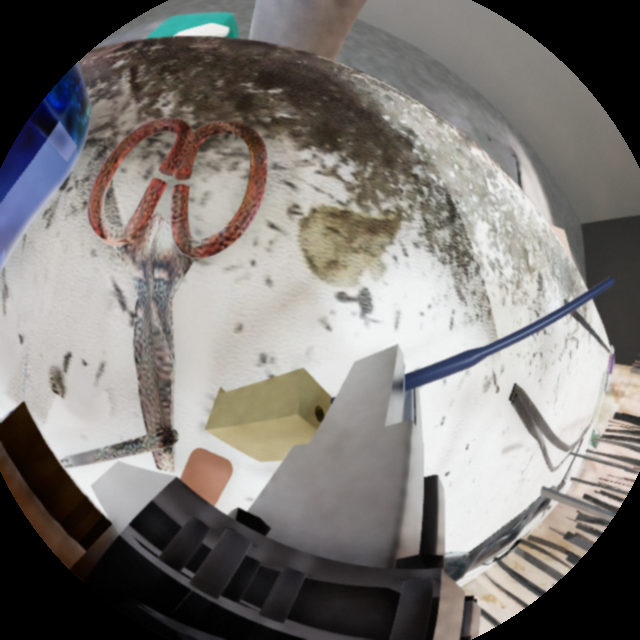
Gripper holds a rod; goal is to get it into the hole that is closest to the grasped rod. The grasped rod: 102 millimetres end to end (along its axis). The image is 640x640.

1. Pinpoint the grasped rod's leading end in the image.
(334, 404)

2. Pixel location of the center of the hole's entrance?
(319, 414)

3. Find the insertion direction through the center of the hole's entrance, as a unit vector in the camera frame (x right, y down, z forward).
[-0.86, 0.36, 0.36]

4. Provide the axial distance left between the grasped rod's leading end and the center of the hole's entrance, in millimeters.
5

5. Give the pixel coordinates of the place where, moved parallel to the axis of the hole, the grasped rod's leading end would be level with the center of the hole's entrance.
(321, 407)

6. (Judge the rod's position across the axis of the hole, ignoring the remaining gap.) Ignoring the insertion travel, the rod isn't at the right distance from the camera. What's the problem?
It's too far from the camera.

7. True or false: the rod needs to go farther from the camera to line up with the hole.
False

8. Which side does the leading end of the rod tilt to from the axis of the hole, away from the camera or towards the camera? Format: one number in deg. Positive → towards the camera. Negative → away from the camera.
-7

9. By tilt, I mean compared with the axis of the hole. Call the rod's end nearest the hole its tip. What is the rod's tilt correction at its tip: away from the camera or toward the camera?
The tip needs 7° toward the camera.
